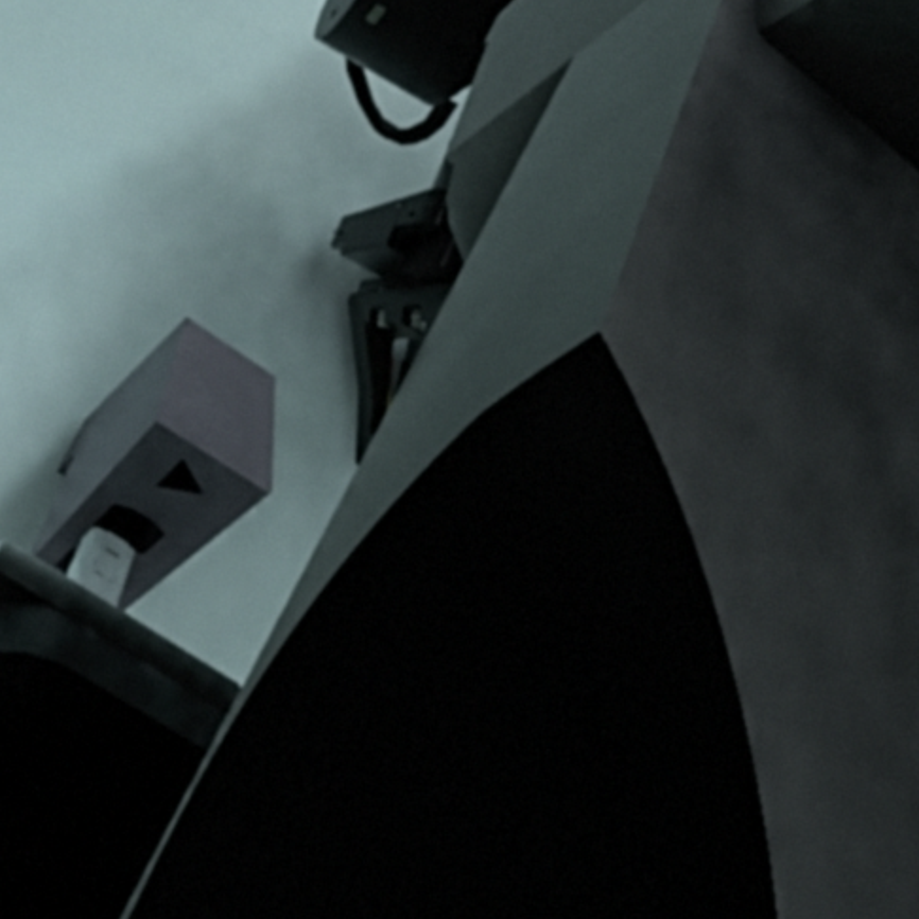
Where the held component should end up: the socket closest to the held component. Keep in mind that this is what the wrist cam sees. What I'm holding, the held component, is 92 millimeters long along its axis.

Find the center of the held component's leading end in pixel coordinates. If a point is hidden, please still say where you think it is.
[109, 544]

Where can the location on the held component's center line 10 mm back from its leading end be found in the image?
[94, 583]

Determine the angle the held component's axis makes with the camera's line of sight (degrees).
56°

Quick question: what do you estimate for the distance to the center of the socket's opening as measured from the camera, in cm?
13.3 cm

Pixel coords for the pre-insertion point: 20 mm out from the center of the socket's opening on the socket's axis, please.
[107, 607]

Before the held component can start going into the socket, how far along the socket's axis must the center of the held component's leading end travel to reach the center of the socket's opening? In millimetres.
4 mm

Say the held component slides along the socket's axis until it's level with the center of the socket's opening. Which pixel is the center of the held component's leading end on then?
[113, 532]

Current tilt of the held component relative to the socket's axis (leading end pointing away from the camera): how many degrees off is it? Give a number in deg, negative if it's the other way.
-4

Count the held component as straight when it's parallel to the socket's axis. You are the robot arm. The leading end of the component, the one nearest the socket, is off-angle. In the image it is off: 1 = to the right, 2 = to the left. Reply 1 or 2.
1

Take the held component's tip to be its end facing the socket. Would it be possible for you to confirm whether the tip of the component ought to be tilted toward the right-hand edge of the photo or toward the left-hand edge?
It ought to be tilted toward the left-hand edge.

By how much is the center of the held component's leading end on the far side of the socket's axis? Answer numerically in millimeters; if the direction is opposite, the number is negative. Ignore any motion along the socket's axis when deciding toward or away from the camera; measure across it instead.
3

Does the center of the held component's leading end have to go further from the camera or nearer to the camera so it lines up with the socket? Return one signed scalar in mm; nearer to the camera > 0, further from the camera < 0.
3

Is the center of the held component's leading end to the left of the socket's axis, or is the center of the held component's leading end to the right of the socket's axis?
left

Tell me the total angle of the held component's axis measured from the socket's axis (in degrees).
5°
